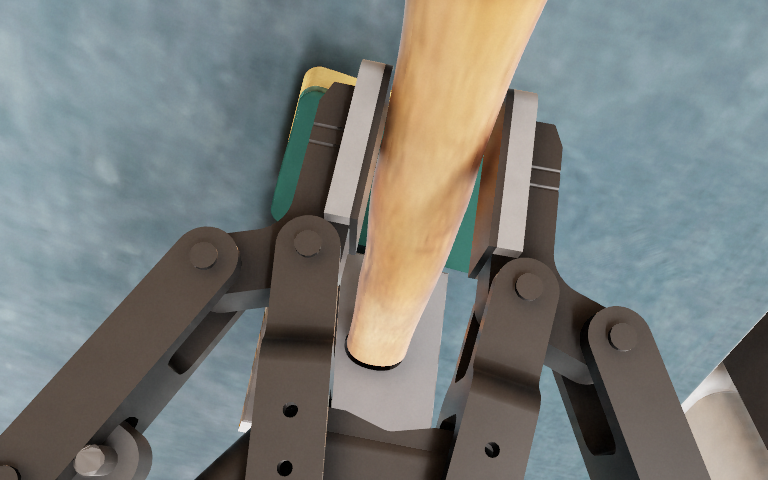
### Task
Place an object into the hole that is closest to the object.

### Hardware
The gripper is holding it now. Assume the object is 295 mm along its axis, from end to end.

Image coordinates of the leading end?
[376, 345]

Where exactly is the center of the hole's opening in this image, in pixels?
[374, 348]

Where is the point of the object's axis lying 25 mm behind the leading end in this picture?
[380, 330]

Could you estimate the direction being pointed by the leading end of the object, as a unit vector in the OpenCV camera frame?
[-0.08, 0.41, 0.91]

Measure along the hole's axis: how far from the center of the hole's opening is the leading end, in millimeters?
5.0 mm

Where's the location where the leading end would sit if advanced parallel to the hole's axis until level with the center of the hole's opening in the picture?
[374, 347]

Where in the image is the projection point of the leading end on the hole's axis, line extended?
[377, 345]

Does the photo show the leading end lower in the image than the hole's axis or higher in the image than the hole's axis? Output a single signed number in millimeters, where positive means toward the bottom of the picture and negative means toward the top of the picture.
0.0

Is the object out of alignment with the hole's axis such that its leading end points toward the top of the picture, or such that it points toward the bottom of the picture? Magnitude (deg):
3° down

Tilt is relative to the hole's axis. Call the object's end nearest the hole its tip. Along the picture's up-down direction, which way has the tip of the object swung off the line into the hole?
Downward

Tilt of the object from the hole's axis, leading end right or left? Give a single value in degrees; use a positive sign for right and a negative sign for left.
+9

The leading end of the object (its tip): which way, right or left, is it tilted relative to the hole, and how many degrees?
Right, 9°
